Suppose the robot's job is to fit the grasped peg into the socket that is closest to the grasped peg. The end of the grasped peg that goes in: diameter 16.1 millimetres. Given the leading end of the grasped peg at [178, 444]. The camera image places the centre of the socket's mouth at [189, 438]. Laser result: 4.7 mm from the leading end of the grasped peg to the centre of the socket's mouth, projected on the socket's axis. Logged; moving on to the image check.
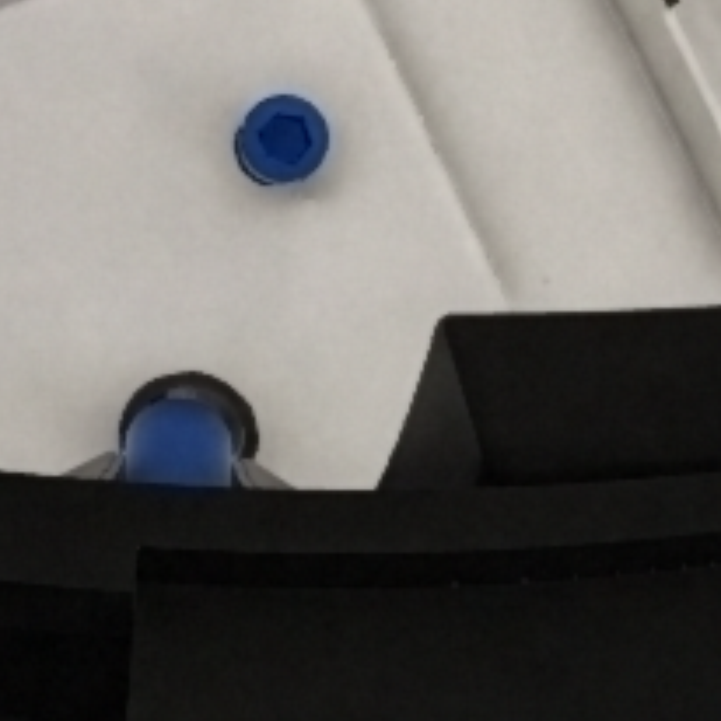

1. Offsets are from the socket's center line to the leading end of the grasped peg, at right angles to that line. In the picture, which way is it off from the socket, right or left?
left
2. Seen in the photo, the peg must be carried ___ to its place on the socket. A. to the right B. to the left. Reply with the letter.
A
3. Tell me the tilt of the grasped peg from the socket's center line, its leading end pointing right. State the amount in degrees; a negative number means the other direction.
1
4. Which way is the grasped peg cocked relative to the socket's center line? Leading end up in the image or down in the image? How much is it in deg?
up, 12°
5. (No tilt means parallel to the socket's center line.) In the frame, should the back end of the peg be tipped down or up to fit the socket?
up
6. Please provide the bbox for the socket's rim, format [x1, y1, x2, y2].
[134, 386, 243, 489]
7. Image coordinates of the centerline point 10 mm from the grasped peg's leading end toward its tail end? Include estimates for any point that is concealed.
[177, 468]
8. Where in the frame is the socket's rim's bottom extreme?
[189, 490]
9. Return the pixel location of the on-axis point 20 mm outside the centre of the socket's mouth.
[189, 460]
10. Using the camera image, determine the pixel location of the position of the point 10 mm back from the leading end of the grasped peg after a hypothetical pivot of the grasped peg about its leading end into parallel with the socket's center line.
[178, 454]
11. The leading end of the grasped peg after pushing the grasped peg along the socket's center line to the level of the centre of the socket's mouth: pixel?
[178, 439]
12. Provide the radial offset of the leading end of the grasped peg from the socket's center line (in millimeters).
1.7 mm
